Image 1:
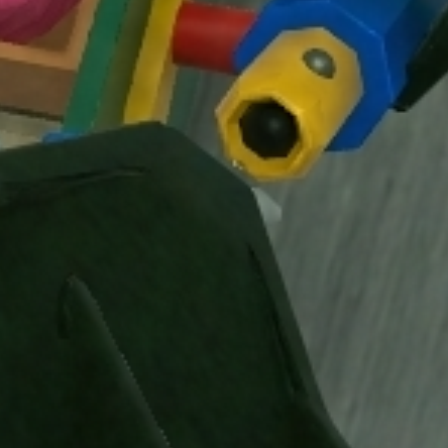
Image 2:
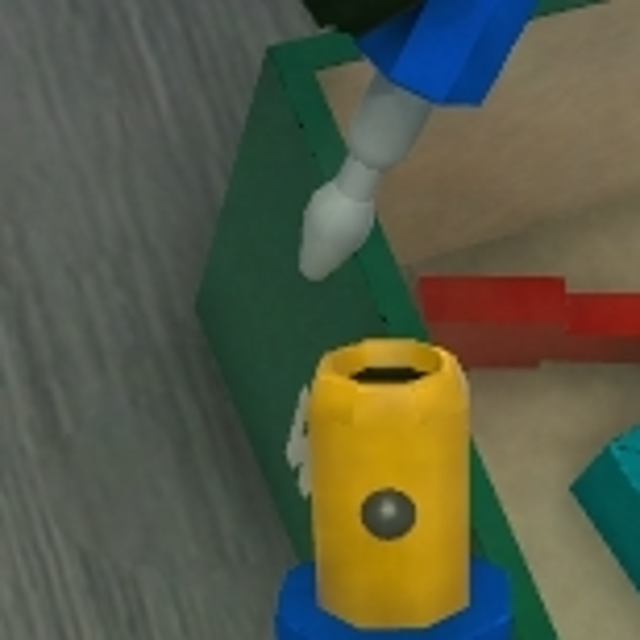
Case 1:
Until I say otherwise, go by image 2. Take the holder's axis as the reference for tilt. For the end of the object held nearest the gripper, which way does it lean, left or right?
right
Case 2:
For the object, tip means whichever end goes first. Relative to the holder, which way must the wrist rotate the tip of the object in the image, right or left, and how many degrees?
Right, 28 degrees
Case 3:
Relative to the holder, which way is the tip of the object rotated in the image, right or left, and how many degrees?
Left, 28 degrees
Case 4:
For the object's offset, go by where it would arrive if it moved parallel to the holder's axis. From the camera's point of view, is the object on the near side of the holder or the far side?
The far side.
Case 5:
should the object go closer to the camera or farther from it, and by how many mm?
closer to the camera, 3.8 mm
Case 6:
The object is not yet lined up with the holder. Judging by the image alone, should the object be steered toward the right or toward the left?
Toward the right
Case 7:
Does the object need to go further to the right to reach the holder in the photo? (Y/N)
Y
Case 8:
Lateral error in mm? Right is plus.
-5.1 mm
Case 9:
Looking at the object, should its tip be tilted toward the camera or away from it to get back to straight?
toward
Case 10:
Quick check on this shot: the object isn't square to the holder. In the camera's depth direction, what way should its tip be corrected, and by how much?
Toward the camera, 14°
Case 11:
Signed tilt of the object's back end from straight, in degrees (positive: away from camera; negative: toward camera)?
-14°
